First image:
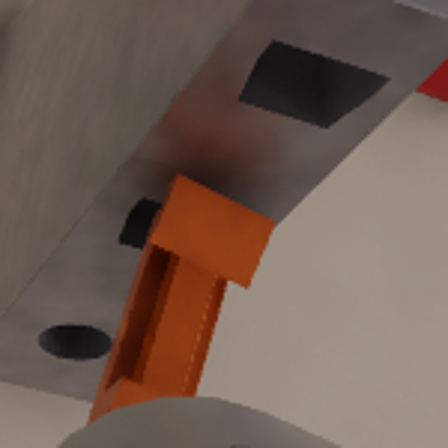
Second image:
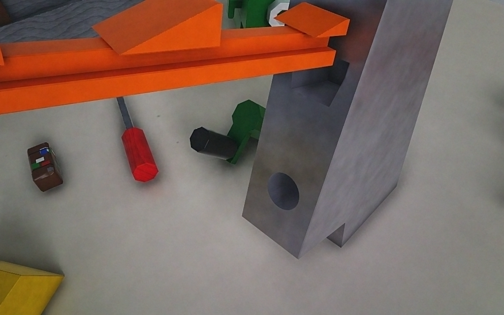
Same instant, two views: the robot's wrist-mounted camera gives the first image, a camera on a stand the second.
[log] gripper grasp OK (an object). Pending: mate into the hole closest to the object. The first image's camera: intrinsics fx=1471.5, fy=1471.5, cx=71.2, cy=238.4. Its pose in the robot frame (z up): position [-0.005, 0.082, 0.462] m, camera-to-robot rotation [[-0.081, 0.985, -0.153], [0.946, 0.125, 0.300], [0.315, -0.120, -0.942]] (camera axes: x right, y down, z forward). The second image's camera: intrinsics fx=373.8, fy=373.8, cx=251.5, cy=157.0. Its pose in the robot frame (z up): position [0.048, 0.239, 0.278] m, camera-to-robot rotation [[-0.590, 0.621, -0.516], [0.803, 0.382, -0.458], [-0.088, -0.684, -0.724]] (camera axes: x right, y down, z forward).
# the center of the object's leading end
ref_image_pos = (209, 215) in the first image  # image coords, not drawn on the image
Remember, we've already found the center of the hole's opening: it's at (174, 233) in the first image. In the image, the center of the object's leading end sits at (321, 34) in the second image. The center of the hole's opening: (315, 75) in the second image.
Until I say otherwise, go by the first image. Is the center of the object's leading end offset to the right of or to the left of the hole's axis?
Right
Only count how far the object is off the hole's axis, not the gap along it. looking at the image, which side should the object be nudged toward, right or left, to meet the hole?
left
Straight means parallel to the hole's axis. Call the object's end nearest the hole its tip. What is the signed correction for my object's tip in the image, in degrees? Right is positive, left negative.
-13°
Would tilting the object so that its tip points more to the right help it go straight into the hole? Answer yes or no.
no
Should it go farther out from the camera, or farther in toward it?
Farther out from the camera, 13 mm.
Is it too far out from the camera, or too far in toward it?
Too far in toward the camera, 13 mm.
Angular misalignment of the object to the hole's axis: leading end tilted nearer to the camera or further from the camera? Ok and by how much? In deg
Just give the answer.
Further, 1°
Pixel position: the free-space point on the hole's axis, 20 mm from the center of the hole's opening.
(172, 324)
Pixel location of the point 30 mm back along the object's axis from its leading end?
(167, 354)
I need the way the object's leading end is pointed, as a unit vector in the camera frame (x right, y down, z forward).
[0.29, -0.81, 0.51]
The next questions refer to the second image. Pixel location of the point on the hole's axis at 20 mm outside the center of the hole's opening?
(280, 83)
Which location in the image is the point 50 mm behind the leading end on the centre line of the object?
(178, 46)
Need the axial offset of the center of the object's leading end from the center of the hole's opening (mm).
4 mm
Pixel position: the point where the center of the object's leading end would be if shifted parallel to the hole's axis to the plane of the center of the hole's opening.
(328, 34)
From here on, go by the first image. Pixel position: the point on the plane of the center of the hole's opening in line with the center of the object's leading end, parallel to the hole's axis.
(209, 196)
